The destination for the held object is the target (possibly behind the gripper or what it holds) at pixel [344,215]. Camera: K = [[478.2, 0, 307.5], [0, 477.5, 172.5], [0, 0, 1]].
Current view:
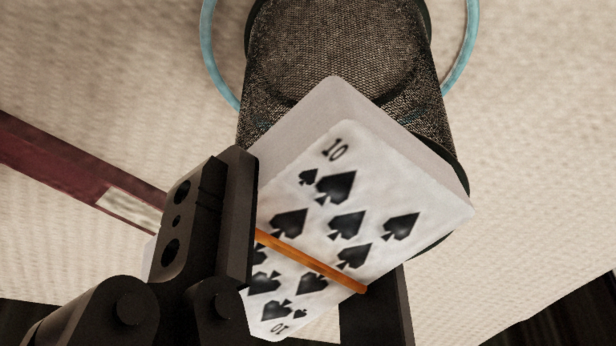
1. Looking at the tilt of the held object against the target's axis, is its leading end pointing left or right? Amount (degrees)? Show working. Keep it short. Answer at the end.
Leading end at [295, 209]
20 mm back along its center line: [304, 262]
If it were straight, that would be at [294, 266]
The difference has a component of 9.9 px right
At about 3.58 px/mm, that's 9.9 / 3.58 = 2.8 mm
Its rear end leans asin(2.8 / 20) = 8° that way, so its leading end points left
Answer: Left, 8°
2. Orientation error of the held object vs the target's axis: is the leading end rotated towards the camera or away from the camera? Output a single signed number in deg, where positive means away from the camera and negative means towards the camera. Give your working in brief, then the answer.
Leading end at [295, 209]
20 mm back along its center line: [304, 262]
If it were straight, that would be at [294, 266]
The difference has a component of 3.7 px towards the camera
At about 1.79 px/mm, that's 3.7 / 1.79 = 2.1 mm
Its rear end leans asin(2.1 / 20) = 6° that way, so its leading end points away from the camera
Answer: 6
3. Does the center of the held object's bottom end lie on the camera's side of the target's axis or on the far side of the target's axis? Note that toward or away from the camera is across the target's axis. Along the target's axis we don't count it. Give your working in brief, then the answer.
Leading end at [295, 209], target at [344, 215]
Gap along the axis ≈ 9.3 mm
Pushed straight on, it lands at [295, 185]
Its miss has a component of 31.0 px towards the camera
Scale that way ≈ 1.8 px/mm
Offset = 31.0 / 1.8 = 17.2 mm
Answer: Camera's side
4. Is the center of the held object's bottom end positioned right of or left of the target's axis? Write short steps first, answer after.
Leading end at [295, 209], target at [344, 215]
Gap along the axis ≈ 9.3 mm
Pushed straight on, it lands at [295, 185]
Its miss has a component of 48.0 px left
Scale that way ≈ 3.0 px/mm
Offset = 48.0 / 3.0 = 16.0 mm
Answer: Left
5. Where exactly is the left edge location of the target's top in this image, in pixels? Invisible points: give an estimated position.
[222, 219]
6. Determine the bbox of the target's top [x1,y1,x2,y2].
[221, 127, 470, 274]
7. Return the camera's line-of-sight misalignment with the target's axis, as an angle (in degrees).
55°
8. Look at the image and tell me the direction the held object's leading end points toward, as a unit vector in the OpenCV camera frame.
[-0.14, -0.68, 0.72]
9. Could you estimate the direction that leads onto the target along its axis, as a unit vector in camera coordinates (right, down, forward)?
[-0.01, -0.76, 0.65]
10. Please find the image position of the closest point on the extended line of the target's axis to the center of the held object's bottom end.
[346, 237]
